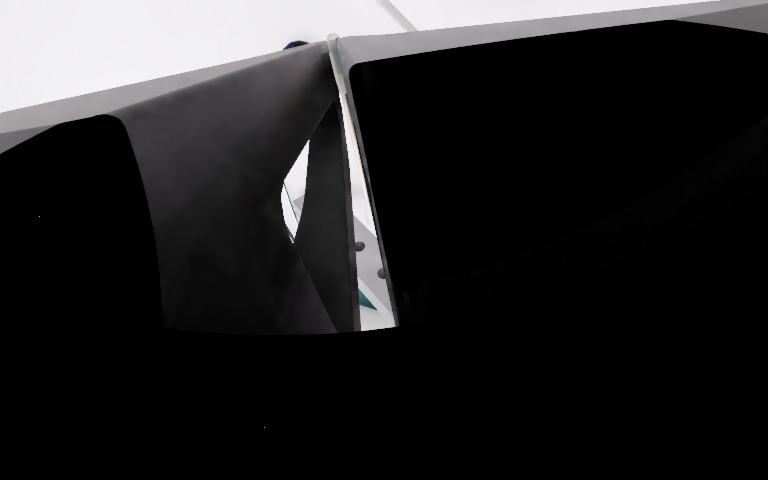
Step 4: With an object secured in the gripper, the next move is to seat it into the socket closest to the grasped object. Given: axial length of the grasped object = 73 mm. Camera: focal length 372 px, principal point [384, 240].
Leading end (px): [373, 224]
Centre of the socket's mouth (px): [383, 273]
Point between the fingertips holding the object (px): [340, 70]
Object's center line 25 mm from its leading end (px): [364, 182]
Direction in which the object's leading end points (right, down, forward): [0.09, 0.48, 0.87]
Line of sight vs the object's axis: 32°
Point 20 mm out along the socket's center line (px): [378, 248]
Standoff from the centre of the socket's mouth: 40.2 mm
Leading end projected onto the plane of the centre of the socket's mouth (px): [384, 278]
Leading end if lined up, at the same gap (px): [372, 218]
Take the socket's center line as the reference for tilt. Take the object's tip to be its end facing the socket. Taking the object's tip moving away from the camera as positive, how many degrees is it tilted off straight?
7°
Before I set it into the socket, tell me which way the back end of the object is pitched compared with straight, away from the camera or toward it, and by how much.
Toward the camera by 7°
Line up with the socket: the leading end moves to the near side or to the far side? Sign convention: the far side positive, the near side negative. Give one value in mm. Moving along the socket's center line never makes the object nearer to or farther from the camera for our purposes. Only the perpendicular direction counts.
+2.7
